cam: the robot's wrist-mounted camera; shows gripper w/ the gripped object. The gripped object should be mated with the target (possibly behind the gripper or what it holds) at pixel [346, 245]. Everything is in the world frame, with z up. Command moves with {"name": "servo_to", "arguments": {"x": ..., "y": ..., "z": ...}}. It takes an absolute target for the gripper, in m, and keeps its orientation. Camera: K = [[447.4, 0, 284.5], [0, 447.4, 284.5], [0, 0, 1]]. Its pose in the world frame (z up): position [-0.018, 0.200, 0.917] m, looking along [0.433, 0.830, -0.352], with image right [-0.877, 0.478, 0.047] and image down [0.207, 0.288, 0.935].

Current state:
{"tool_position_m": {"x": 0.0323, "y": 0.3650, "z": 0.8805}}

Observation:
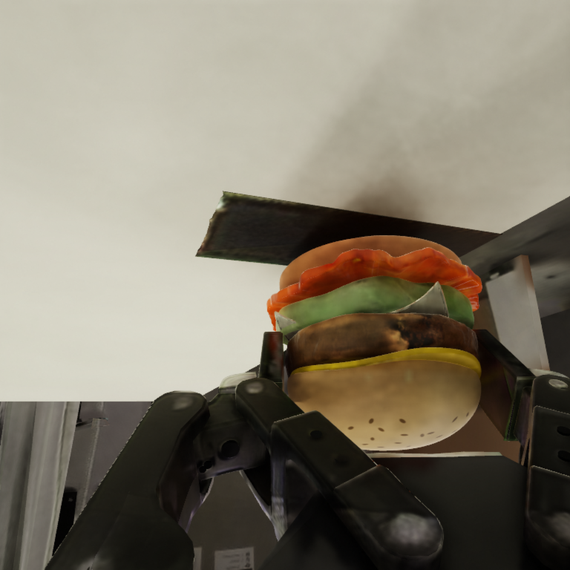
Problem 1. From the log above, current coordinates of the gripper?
{"x": 0.0323, "y": 0.3650, "z": 0.8805}
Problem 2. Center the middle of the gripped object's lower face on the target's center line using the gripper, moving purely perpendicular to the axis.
{"name": "servo_to", "arguments": {"x": 0.0382, "y": 0.3634, "z": 0.8805}}
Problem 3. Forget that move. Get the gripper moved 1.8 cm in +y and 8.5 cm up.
{"name": "servo_to", "arguments": {"x": 0.0323, "y": 0.3830, "z": 0.9655}}
